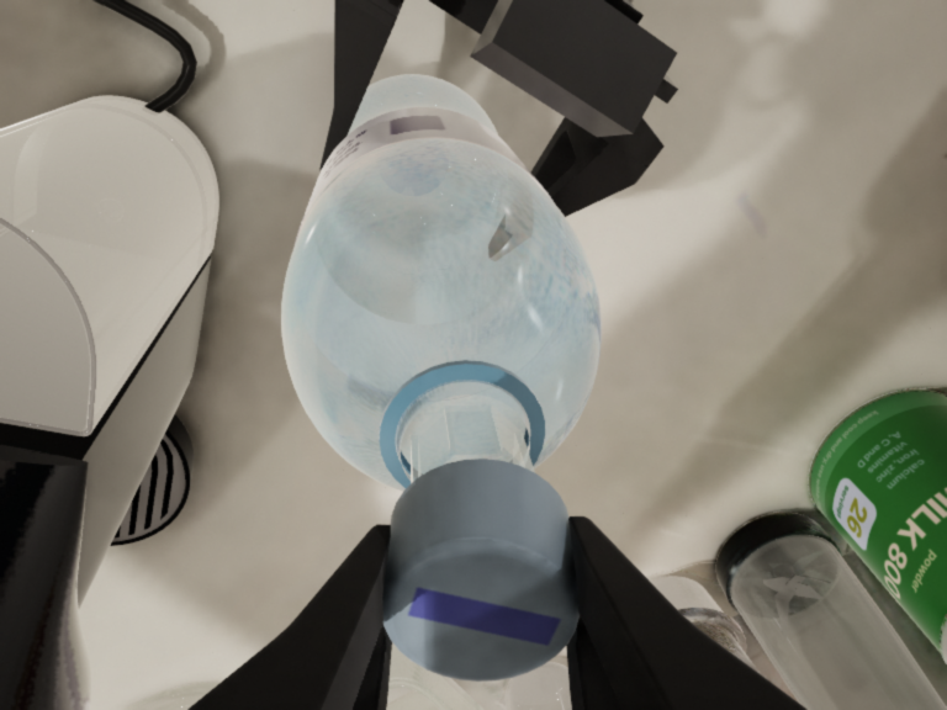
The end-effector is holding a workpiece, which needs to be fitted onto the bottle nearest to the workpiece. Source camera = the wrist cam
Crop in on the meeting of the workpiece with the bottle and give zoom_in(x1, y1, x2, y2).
zoom_in(330, 370, 620, 660)
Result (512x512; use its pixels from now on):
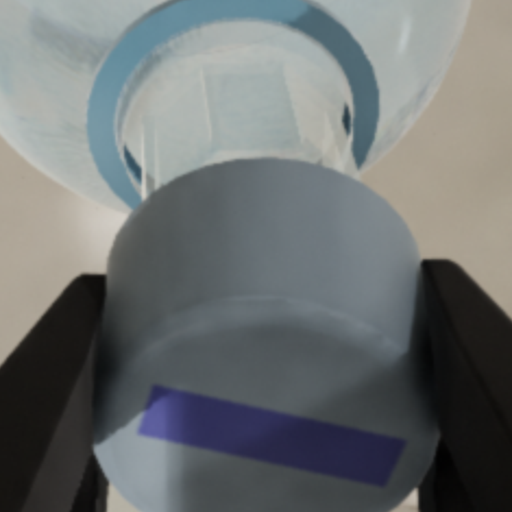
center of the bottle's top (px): [253, 226]
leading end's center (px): [264, 286]
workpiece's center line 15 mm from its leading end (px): [264, 417]
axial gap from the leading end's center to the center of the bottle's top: 1.10 cm
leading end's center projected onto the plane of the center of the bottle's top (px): [250, 210]
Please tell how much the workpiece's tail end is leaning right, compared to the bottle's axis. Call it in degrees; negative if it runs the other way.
-7
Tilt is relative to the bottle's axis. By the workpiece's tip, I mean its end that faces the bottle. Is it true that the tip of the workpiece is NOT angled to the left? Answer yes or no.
yes
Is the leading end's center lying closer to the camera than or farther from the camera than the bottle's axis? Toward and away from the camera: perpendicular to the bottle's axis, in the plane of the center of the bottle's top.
closer
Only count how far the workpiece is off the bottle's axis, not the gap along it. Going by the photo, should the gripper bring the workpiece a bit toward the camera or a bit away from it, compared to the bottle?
A bit away from the camera, 2.1 mm.
